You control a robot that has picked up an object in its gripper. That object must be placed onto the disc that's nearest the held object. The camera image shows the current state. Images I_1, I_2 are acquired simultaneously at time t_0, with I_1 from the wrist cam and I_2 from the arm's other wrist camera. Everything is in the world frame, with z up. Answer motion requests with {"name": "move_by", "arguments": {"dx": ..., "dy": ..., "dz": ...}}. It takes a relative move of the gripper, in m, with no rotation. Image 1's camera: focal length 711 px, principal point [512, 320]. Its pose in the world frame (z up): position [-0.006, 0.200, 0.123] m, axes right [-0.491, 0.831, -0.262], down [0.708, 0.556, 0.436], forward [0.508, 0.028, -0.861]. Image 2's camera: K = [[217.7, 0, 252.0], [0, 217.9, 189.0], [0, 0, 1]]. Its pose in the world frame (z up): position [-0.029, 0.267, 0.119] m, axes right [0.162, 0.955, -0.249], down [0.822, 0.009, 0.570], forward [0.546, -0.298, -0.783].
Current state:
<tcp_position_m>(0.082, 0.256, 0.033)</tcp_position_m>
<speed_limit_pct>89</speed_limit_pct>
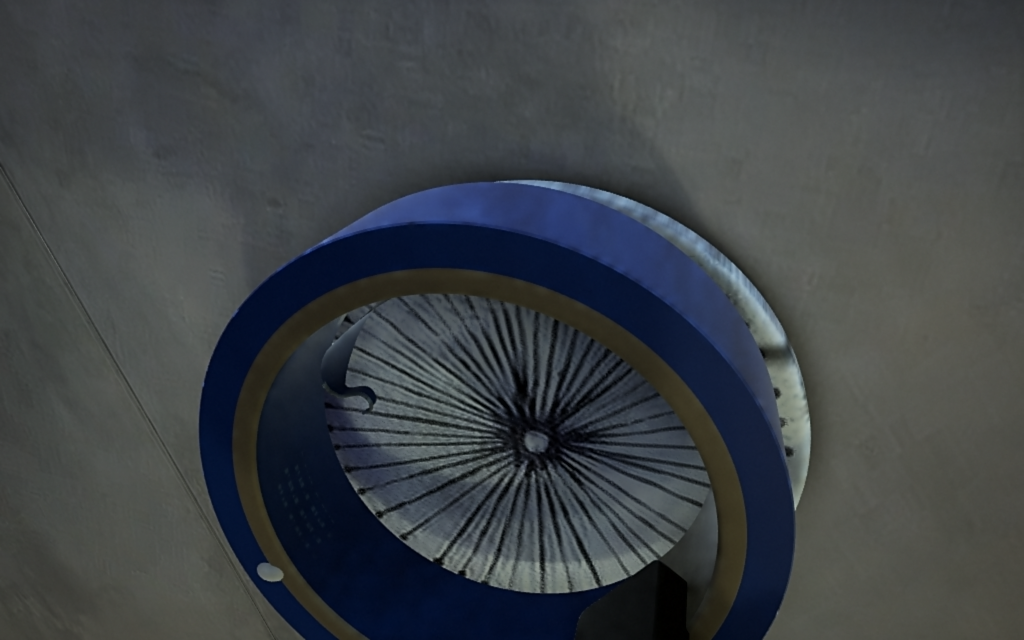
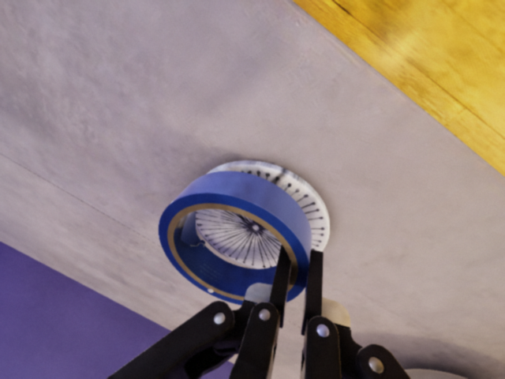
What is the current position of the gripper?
(0.082, 0.256, 0.033)
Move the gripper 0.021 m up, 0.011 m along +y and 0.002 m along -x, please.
{"name": "move_by", "arguments": {"dx": -0.002, "dy": 0.011, "dz": 0.021}}
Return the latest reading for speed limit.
89%
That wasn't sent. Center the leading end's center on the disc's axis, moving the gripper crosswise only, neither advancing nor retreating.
{"name": "move_by", "arguments": {"dx": 0.006, "dy": 0.006, "dz": 0.000}}
